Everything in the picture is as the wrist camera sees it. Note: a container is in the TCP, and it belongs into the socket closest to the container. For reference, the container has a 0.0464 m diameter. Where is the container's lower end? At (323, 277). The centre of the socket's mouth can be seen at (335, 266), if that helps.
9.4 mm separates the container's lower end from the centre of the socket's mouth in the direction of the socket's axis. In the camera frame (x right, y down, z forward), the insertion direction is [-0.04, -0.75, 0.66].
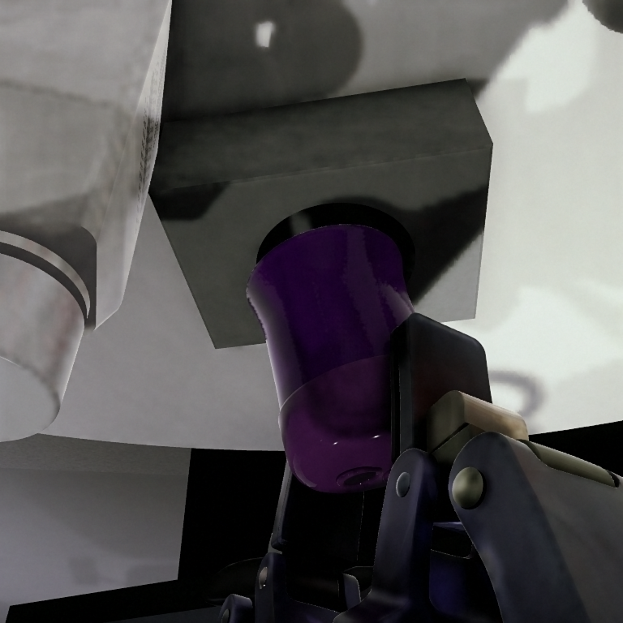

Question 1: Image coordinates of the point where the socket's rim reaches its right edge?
(415, 259)
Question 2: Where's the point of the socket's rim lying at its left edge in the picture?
(257, 272)
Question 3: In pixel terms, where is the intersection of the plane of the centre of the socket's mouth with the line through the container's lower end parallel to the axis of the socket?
(322, 255)
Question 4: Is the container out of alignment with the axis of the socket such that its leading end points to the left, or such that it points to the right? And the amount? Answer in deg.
left, 11°
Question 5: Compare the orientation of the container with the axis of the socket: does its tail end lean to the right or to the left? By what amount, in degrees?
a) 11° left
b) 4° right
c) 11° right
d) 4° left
c
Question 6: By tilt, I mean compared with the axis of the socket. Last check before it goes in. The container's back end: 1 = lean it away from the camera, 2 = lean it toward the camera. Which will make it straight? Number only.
2
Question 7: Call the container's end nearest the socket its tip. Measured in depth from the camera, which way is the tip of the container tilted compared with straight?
Toward the camera
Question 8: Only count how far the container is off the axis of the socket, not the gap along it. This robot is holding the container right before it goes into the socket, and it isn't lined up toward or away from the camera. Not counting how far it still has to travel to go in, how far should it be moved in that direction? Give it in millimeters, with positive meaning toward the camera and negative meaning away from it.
-5.2 mm
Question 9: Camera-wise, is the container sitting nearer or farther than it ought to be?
nearer
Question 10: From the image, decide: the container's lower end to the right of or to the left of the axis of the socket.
left
